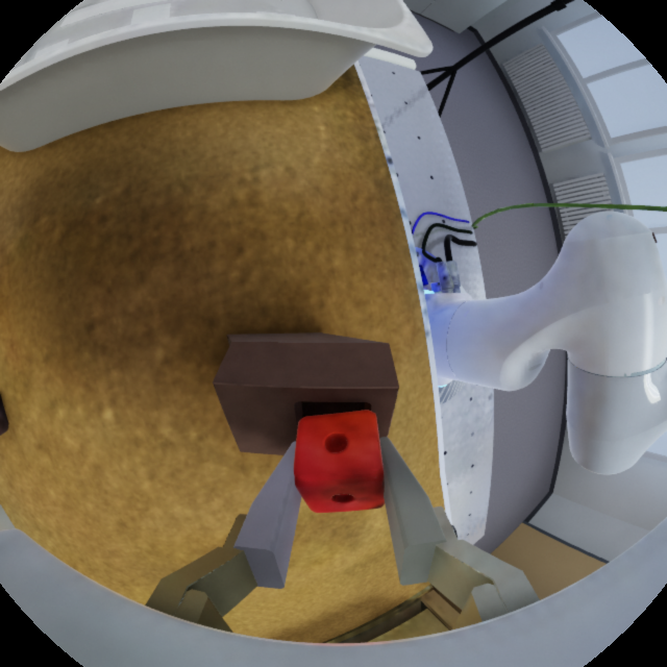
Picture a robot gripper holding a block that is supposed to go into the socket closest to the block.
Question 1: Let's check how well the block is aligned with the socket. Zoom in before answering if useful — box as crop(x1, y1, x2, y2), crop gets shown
crop(240, 380, 430, 570)
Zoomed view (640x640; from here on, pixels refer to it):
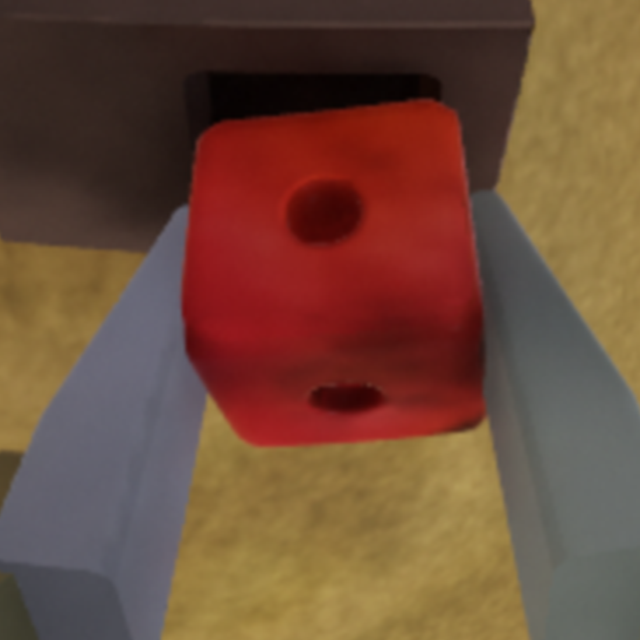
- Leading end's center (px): (341, 179)
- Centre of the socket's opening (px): (312, 153)
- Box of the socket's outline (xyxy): [180, 70, 444, 219]
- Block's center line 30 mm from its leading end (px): (345, 372)
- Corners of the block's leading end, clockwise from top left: (197, 115), (451, 87), (465, 230), (250, 251)
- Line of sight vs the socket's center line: 53°
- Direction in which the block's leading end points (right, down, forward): [0.00, -0.55, 0.84]
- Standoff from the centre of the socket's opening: 4.7 mm
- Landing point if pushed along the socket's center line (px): (341, 152)
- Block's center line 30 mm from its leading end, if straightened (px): (342, 374)
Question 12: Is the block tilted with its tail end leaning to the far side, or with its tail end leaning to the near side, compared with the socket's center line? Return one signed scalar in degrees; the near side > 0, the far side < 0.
1
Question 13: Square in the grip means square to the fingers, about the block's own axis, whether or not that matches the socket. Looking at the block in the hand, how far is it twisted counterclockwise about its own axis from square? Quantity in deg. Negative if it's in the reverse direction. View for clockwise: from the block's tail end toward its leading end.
6
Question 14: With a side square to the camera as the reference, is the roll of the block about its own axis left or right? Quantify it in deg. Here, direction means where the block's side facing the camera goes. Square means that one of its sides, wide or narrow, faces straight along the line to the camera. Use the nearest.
Left, 8°
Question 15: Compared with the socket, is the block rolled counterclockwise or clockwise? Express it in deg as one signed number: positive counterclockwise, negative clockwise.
10
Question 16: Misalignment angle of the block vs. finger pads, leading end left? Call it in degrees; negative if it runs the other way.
0
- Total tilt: 1°
